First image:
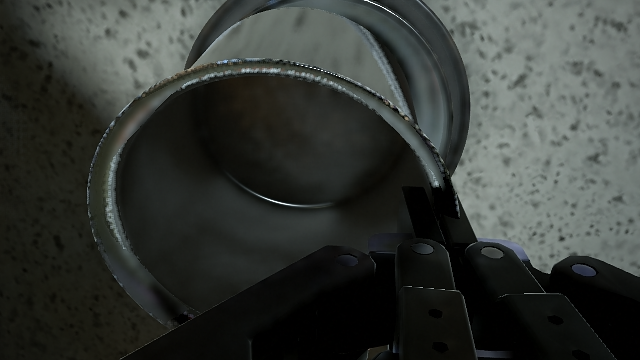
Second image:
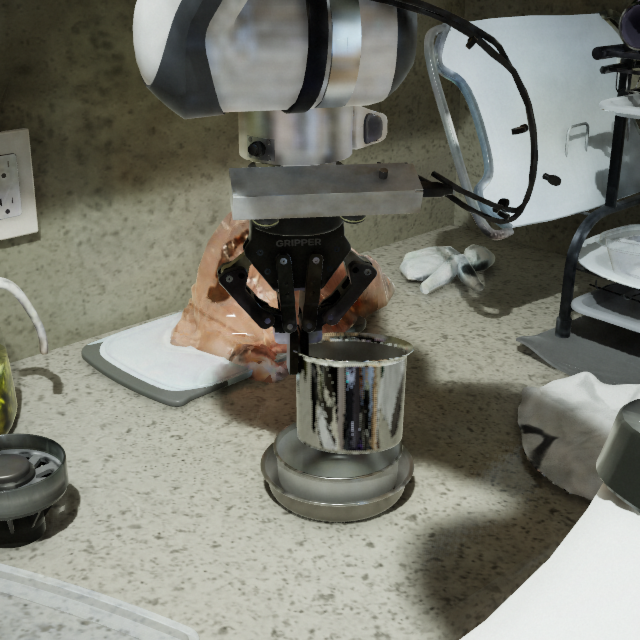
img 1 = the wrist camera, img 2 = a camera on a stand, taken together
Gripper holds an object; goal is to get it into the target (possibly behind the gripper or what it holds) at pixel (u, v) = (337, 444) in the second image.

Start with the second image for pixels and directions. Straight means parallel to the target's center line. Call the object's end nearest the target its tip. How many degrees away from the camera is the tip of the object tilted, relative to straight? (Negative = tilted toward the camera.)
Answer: -11°
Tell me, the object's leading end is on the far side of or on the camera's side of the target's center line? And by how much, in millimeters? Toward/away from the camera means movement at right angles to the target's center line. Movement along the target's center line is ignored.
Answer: Camera's side, 5 mm
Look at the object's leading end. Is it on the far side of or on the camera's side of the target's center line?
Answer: Camera's side
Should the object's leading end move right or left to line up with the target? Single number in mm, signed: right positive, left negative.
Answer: -10
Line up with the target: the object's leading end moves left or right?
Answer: Left
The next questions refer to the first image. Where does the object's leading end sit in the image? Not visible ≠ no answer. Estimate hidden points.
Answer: [301, 117]
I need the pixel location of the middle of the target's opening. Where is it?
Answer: [322, 128]
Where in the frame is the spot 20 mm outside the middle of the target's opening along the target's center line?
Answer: [321, 142]
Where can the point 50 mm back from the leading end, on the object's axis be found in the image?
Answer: [285, 181]
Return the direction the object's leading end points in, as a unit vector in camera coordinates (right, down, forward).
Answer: [0.08, -0.52, 0.85]
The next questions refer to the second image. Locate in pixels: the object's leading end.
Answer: [349, 437]
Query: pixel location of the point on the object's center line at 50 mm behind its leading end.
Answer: [350, 381]
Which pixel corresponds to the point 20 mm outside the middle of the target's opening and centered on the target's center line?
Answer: [338, 423]
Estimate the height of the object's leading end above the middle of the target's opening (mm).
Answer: 10 mm
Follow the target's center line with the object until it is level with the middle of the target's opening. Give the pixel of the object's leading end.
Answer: [349, 447]
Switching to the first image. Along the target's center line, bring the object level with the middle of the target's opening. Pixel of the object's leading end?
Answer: [302, 111]
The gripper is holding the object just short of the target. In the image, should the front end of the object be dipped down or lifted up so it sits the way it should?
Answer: down
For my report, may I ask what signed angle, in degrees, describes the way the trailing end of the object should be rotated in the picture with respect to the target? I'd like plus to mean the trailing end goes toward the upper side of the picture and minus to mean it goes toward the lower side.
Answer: +10°
